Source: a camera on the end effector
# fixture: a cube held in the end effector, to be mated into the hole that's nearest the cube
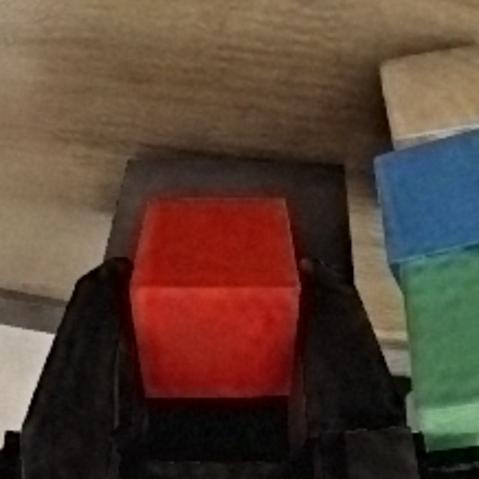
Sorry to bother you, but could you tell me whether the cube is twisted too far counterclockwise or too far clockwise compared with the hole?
Counterclockwise

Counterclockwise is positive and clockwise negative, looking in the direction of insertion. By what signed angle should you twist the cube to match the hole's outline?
-5°

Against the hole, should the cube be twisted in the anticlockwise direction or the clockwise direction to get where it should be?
clockwise

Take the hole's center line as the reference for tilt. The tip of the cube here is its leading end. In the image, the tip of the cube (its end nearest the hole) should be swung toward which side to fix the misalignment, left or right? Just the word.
right

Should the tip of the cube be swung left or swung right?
It should be swung right.

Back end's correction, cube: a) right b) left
b

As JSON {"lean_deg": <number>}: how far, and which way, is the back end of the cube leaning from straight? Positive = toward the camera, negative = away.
{"lean_deg": -19}

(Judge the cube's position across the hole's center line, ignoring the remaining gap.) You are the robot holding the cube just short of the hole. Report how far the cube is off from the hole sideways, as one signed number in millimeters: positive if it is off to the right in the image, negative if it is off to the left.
+7.6 mm
